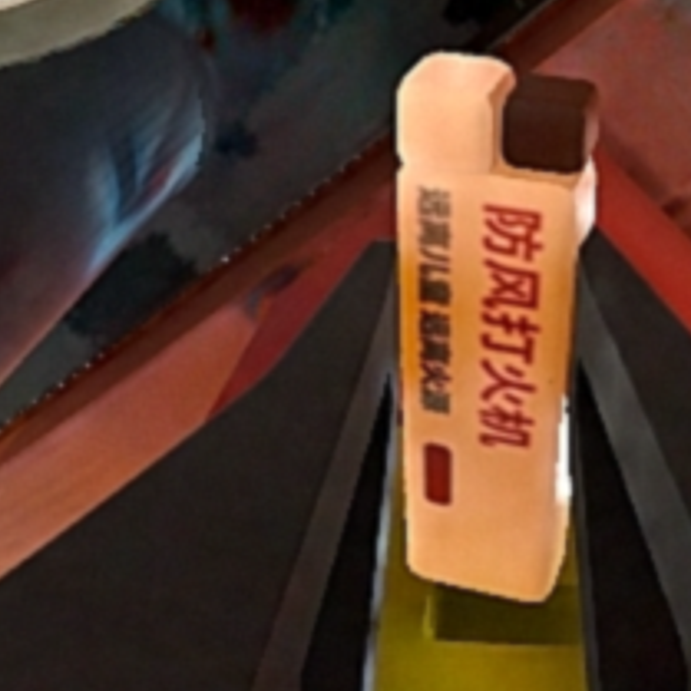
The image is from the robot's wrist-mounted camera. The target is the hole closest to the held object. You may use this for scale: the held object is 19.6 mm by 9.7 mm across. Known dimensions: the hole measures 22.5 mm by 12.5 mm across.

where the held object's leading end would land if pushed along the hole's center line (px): (485, 611)

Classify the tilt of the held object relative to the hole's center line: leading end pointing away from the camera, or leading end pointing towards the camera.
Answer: away

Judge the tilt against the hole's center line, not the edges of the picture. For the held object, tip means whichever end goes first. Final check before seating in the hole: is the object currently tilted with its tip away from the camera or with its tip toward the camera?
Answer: It is tilted with its tip 5° away from the camera.
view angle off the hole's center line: 44 deg
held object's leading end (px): (485, 569)
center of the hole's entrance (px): (506, 612)
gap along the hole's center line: 9 mm

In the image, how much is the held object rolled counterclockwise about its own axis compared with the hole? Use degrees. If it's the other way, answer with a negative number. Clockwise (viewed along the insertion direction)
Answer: -12

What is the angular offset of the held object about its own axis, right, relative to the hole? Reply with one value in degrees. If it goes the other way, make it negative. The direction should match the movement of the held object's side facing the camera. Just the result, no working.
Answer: -12

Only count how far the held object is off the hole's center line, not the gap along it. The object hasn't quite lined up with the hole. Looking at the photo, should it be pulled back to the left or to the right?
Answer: It should be pulled back to the right.

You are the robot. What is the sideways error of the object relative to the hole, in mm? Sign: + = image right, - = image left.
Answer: -3 mm

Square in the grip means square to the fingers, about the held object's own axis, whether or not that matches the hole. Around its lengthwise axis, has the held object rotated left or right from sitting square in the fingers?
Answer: left

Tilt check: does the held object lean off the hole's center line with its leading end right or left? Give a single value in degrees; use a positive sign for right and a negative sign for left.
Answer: -1

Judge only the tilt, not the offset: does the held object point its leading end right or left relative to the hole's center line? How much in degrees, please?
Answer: 1 deg left

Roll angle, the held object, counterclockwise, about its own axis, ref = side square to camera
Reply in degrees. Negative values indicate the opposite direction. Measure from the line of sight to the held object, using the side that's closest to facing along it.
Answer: -15
